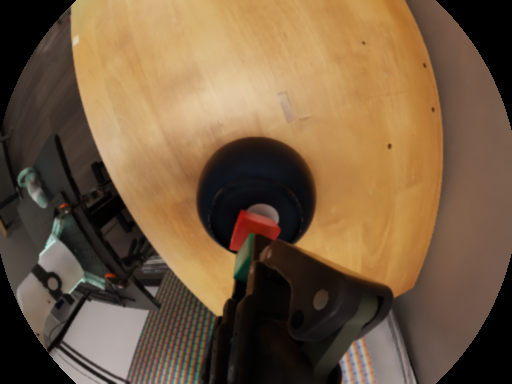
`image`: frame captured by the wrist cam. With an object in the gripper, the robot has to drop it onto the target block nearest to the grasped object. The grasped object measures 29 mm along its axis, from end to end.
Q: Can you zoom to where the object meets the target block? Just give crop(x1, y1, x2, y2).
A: crop(190, 180, 310, 300)
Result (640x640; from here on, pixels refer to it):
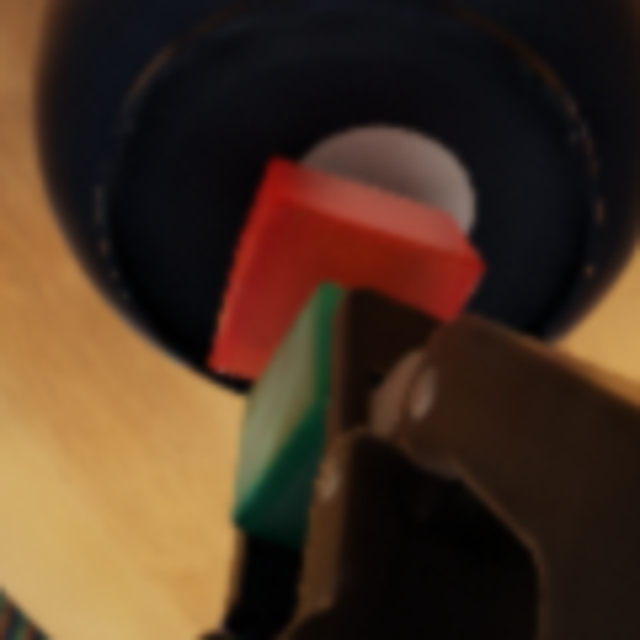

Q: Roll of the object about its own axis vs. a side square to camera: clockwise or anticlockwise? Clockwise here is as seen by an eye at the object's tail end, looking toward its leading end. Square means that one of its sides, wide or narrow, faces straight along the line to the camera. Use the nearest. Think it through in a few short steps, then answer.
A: Across its leading end, its midline runs from x=280, y=340 to x=428, y=402
Square to the camera, that would run from x=271, y=375 to x=440, y=369
So it's rolled about 31° clockwise
Answer: clockwise

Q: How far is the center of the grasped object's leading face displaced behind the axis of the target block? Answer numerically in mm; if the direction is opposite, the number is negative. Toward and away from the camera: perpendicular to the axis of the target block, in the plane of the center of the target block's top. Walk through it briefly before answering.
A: Leading end at x=355, y=373, target block at x=341, y=323
Gap along the axis ≈ 15.7 mm
Pushed straight on, it lands at x=357, y=313
Its miss has a component of 11.1 px toward the viewer
Scale that way ≈ 4.37 px/mm
Offset = 11.1 / 4.37 = 2.5 mm
Answer: -2.5

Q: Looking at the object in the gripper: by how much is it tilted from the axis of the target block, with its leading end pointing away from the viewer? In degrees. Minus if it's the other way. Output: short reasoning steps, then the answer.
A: If it were straight, the object would be seen about 42° from end-on
It's seen about 38° from end-on
Its tail end leans 42 - 38 = 4° toward the viewer, so its leading end points away from the viewer
Answer: +4

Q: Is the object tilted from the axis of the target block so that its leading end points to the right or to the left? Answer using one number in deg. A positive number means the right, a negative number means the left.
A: -2

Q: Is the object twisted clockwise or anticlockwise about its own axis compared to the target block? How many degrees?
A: 9° clockwise

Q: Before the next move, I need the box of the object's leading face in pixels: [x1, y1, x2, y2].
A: [241, 274, 474, 457]

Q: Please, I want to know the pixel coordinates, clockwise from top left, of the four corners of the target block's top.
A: x=272, y=202, x=487, y=269, x=399, y=424, x=206, y=370

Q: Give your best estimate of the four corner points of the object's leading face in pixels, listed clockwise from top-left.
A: x=322, y=274, x=474, y=341, x=385, y=457, x=241, y=400

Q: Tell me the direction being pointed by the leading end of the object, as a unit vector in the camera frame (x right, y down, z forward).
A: [-0.02, -0.34, 0.94]
